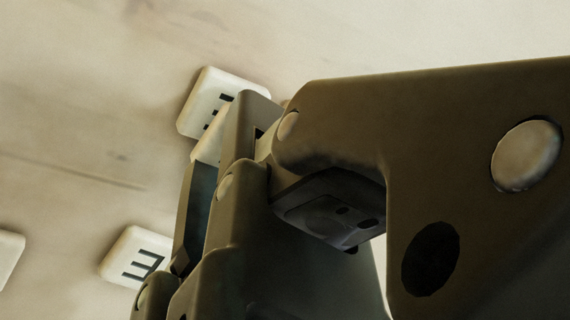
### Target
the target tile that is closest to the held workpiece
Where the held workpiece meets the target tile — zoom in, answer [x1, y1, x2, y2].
[150, 10, 320, 180]
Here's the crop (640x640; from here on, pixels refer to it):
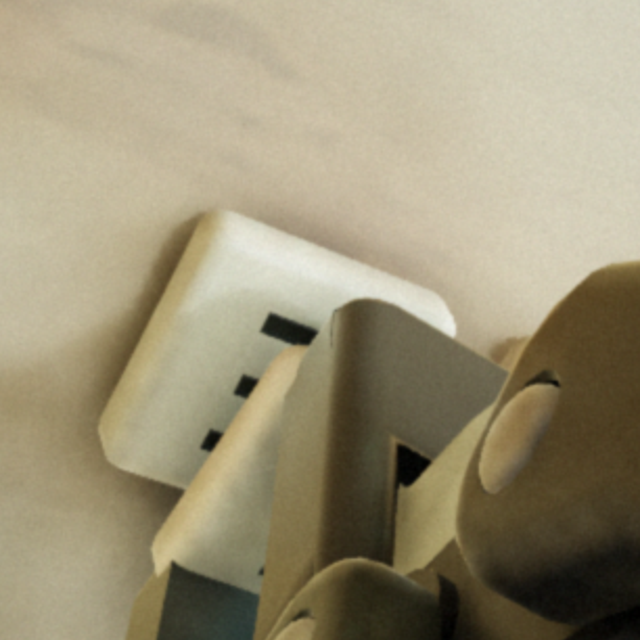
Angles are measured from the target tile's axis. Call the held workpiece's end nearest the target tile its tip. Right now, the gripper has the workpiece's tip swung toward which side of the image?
Right
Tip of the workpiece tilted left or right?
Right
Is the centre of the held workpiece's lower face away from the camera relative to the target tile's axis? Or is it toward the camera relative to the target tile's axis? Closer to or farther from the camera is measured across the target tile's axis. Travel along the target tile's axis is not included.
away
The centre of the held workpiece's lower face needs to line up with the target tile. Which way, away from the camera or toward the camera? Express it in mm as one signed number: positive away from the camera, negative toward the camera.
-4.0
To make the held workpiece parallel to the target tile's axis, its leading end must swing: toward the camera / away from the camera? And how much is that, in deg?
away, 5.9°
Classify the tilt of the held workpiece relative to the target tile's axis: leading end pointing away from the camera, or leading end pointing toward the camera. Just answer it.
toward
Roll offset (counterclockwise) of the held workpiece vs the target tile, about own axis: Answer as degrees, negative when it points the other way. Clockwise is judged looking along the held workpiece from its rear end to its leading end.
-2.6
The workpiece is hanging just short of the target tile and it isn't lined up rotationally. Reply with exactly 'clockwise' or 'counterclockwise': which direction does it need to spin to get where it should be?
counterclockwise
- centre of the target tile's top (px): [284, 396]
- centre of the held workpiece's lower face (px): [337, 493]
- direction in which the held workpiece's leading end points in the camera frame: [-0.24, -0.64, 0.73]
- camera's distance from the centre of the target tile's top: 14.8 cm
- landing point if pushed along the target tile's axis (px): [313, 437]
